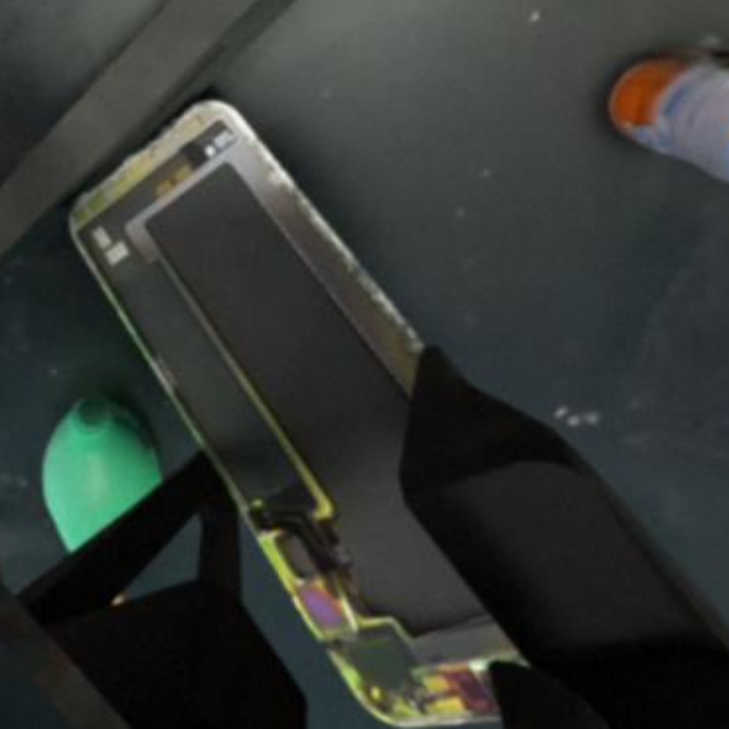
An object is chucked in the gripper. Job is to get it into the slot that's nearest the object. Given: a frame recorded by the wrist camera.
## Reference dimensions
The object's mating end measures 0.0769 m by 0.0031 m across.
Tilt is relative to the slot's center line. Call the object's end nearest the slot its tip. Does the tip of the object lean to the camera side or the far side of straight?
It leans to the camera side, by 3°.
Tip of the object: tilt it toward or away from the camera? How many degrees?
Away, 3°
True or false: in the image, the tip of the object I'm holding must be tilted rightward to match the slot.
False
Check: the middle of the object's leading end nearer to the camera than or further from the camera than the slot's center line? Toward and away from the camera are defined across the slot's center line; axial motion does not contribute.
Further
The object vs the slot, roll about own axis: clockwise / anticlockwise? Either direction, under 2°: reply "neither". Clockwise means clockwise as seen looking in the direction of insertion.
neither
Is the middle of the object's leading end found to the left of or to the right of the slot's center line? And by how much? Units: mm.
Left, 5.7 mm
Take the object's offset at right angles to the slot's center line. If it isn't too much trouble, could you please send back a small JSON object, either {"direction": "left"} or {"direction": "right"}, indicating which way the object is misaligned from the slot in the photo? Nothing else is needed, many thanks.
{"direction": "left"}
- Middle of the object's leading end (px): [130, 154]
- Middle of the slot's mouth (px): [136, 133]
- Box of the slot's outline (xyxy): [56, 43, 229, 208]
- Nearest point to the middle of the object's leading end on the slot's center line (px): [140, 138]
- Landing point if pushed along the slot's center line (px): [127, 149]
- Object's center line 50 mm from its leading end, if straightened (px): [229, 281]
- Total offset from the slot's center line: 11.4 mm
